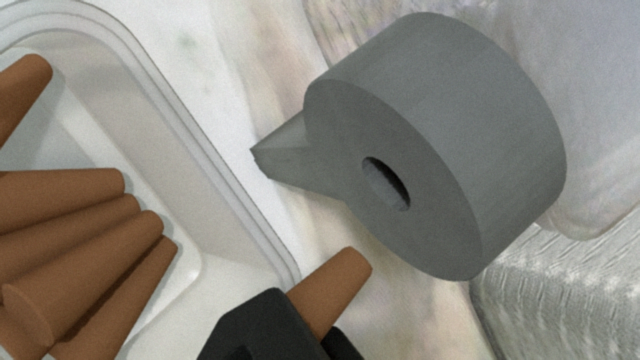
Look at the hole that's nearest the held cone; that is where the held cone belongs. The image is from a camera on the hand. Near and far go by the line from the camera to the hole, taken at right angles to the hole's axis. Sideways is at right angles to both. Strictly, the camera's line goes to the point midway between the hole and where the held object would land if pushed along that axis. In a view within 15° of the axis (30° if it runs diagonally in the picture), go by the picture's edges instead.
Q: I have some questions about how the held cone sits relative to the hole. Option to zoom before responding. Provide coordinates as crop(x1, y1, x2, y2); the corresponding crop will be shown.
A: crop(260, 90, 500, 330)
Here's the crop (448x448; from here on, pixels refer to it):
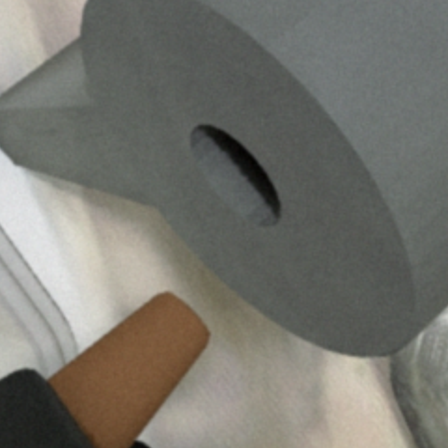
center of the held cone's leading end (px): (190, 311)
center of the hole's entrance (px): (234, 176)
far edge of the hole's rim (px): (216, 193)
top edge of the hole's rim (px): (193, 128)
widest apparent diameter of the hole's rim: 127 px
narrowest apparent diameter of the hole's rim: 52 px
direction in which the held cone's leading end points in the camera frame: [0.71, -0.69, 0.16]
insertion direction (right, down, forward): [0.73, -0.58, 0.35]
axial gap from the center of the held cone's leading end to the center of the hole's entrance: 13.9 mm
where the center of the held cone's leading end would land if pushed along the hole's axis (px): (278, 235)
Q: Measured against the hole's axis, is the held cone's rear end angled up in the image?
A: no
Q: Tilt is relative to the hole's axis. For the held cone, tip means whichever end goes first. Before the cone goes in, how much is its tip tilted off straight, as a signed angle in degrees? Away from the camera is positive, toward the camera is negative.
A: -12°
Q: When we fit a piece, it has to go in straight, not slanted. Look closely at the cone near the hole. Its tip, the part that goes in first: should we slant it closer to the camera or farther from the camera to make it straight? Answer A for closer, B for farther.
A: B
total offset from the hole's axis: 8.3 mm
